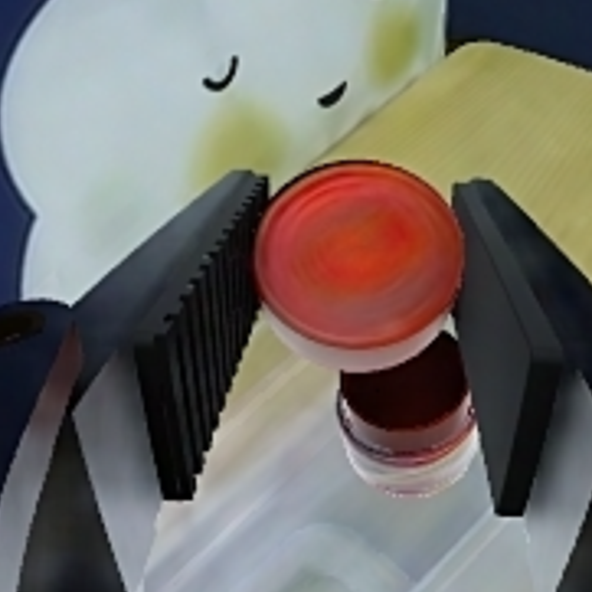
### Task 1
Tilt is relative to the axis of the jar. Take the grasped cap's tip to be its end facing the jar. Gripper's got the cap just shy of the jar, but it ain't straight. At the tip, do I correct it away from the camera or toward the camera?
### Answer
Toward
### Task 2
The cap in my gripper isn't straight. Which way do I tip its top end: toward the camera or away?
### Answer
Away from the camera.
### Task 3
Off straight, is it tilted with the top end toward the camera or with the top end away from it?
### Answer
Top toward
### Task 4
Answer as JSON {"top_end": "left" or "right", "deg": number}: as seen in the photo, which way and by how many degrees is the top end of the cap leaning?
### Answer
{"top_end": "right", "deg": 5}
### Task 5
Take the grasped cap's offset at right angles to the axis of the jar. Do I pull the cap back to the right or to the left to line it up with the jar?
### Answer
right
